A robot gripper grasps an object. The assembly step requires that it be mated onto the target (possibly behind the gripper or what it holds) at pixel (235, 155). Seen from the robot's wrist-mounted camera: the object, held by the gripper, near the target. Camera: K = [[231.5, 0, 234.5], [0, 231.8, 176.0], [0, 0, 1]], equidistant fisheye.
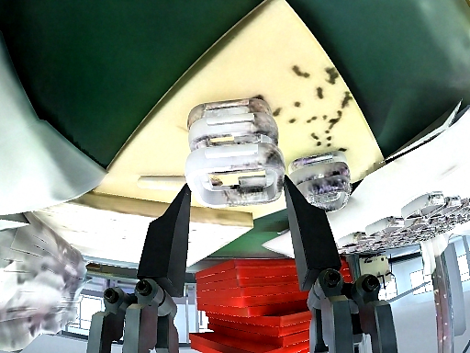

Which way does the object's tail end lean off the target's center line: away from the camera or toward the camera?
Toward

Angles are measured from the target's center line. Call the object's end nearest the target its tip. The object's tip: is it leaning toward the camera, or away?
away

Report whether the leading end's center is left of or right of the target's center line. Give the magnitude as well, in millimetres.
Right, 0.1 mm

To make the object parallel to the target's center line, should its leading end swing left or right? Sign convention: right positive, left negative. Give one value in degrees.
-1

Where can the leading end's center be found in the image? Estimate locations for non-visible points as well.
[236, 170]

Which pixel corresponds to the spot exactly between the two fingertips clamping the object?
[237, 180]

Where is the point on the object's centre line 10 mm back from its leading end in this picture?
[236, 186]

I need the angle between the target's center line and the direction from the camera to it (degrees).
55°

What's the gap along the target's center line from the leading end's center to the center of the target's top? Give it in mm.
10.2 mm

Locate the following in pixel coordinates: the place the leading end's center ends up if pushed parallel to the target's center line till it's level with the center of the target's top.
[235, 154]
